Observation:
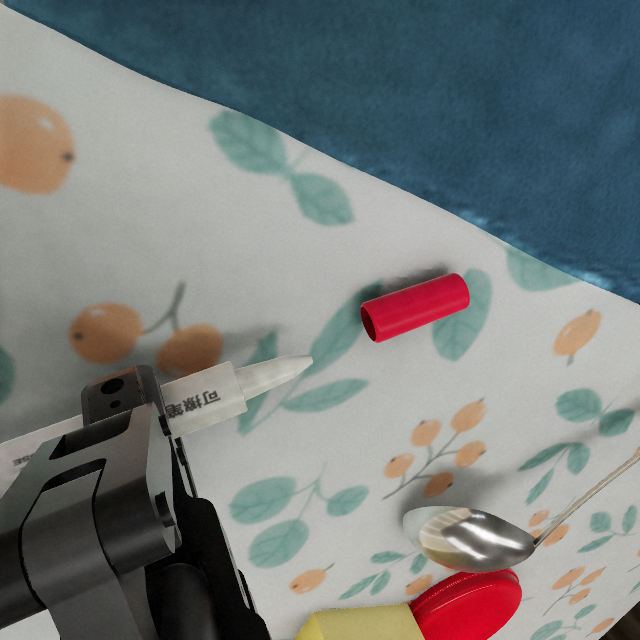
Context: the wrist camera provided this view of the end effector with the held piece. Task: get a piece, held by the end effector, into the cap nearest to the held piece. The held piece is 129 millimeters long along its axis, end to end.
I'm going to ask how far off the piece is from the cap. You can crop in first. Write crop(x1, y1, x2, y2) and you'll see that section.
crop(210, 230, 420, 440)
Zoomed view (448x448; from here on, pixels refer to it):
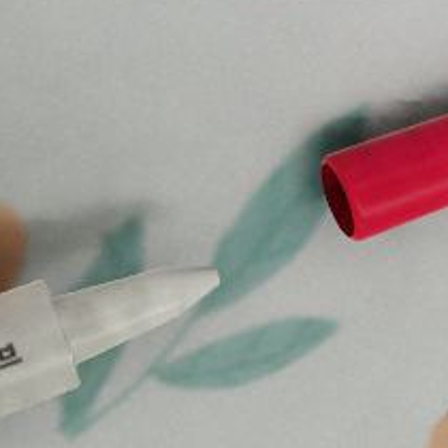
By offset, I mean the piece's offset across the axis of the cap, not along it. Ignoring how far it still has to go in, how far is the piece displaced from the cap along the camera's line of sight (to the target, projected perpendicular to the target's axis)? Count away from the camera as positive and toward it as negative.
-6.8 mm
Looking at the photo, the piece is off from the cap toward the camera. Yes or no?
Yes
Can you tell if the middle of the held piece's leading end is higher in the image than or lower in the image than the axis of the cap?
lower
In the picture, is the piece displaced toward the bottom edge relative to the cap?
Yes
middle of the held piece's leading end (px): [217, 274]
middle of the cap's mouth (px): [337, 200]
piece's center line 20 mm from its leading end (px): [98, 318]
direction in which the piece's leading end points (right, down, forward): [0.92, -0.33, 0.22]
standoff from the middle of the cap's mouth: 24.5 mm
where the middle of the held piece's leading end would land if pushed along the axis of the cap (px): [357, 222]
